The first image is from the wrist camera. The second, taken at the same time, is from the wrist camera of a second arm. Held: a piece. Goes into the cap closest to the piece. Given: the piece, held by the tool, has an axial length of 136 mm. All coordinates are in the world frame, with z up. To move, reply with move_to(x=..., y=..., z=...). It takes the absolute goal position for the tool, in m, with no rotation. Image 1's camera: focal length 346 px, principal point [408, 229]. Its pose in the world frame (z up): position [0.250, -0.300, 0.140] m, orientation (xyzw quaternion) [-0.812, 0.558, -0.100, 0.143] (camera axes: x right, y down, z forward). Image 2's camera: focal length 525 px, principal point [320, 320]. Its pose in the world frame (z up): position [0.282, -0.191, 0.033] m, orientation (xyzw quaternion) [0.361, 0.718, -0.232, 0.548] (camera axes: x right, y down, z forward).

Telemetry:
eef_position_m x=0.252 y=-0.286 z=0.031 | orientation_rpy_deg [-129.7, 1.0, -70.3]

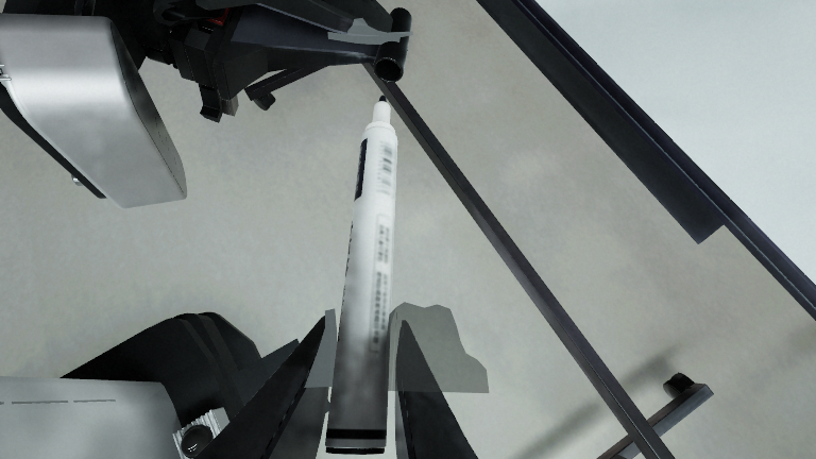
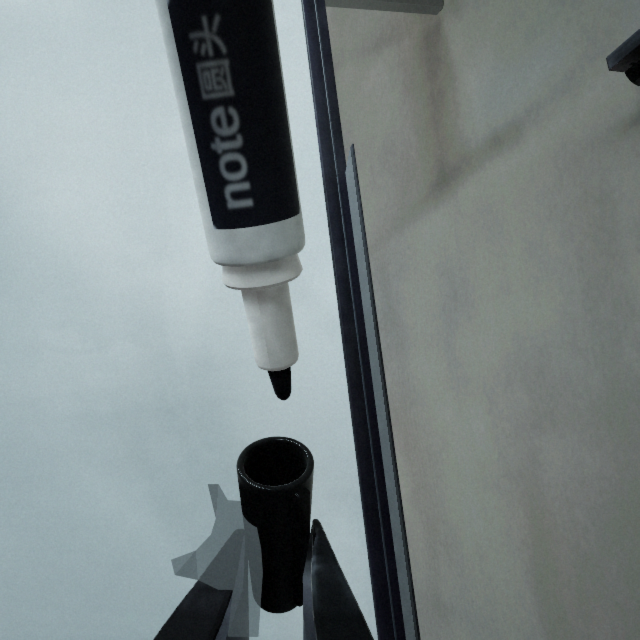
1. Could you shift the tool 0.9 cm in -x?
move_to(x=0.243, y=-0.286, z=0.031)
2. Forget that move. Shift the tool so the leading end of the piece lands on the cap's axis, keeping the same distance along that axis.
move_to(x=0.252, y=-0.286, z=0.033)
